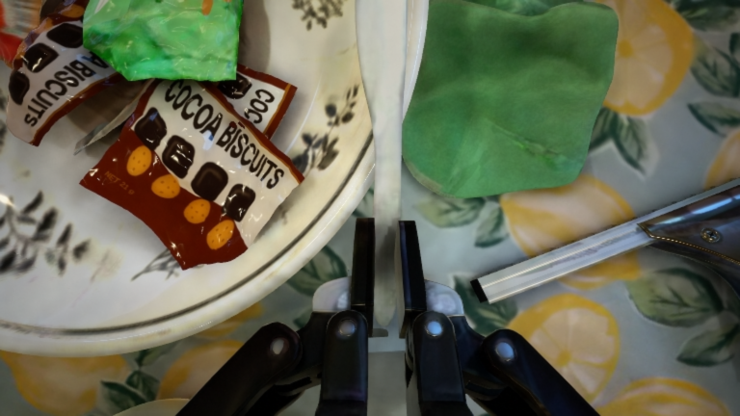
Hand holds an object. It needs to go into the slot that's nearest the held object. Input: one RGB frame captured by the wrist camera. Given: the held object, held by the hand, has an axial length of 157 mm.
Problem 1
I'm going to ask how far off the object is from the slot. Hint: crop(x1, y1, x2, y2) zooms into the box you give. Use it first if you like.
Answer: crop(320, 260, 430, 370)
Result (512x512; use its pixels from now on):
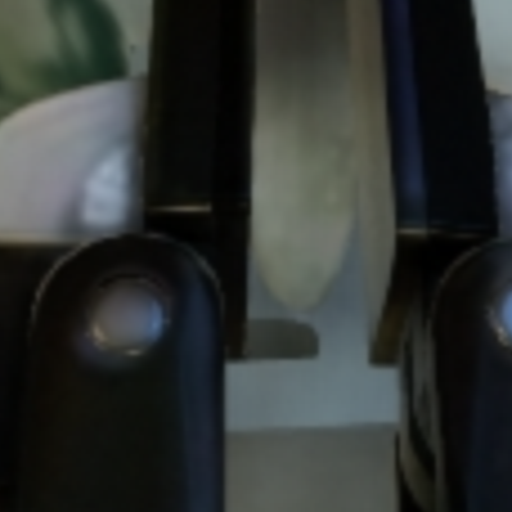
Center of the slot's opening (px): (240, 340)
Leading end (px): (302, 309)
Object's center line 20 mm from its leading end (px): (302, 139)
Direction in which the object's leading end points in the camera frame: [0.02, 0.92, 0.38]
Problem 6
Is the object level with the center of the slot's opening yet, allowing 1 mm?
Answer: Yes
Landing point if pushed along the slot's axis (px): (302, 311)
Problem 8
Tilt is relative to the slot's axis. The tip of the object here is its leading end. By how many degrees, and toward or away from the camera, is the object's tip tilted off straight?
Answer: 9 degrees, toward the camera.
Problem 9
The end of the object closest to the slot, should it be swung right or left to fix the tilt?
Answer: It should be swung right.
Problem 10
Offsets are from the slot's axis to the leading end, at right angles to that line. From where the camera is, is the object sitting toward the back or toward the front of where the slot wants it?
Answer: back
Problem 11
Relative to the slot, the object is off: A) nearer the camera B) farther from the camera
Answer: B
